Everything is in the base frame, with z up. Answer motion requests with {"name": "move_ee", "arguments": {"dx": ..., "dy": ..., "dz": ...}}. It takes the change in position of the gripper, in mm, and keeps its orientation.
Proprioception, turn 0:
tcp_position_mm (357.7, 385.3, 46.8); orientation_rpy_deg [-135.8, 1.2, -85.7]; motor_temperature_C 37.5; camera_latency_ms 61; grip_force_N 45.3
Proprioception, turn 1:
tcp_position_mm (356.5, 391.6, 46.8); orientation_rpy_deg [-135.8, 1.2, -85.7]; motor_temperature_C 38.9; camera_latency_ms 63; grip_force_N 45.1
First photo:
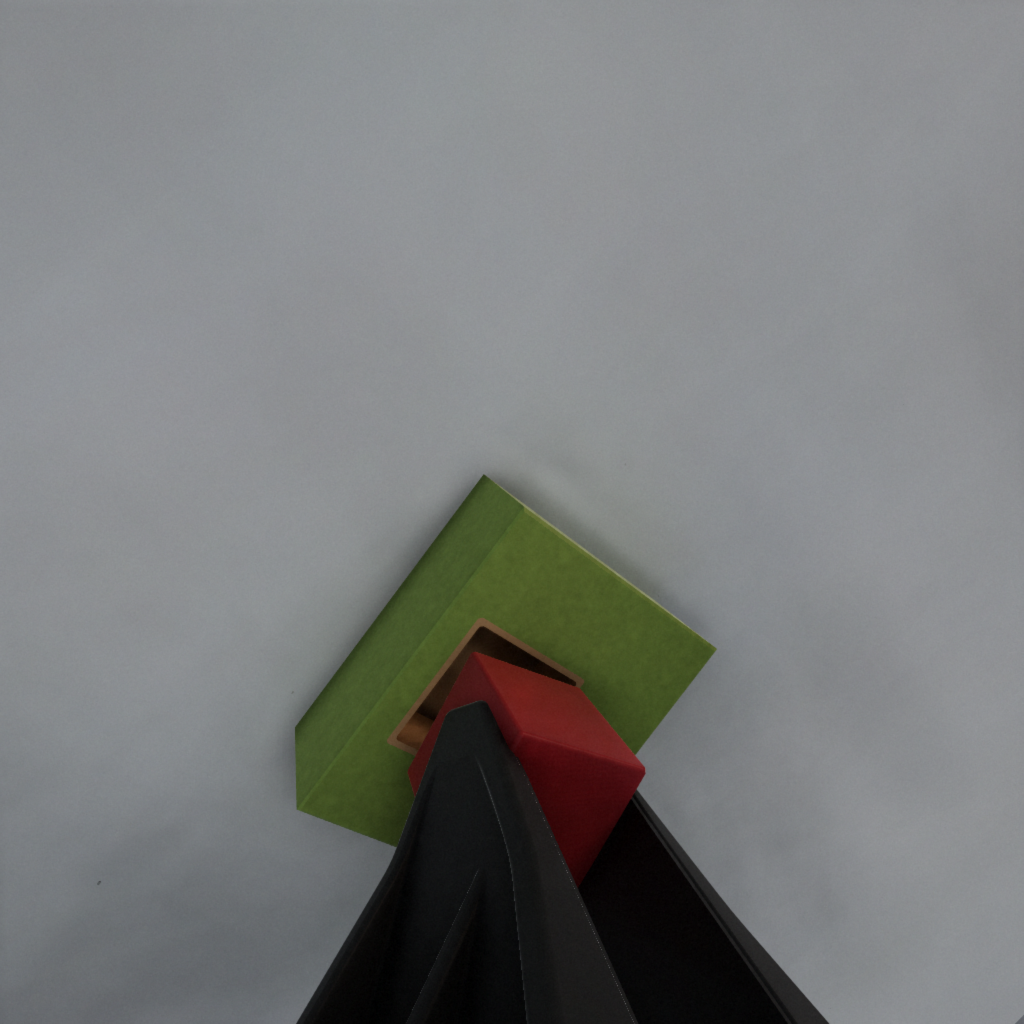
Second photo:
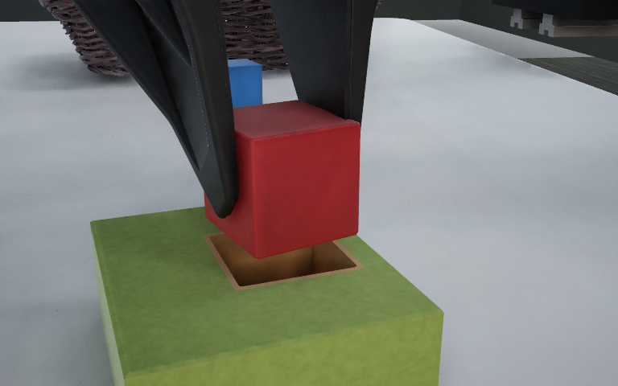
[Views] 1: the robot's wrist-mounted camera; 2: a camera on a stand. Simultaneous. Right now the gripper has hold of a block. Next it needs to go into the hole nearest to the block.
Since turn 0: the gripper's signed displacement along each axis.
(-1.2, 6.3, 0.0)

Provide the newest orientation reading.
[-135.8, 1.2, -85.7]

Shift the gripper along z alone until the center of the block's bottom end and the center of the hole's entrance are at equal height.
{"name": "move_ee", "arguments": {"dx": 0.0, "dy": 0.0, "dz": -6.4}}
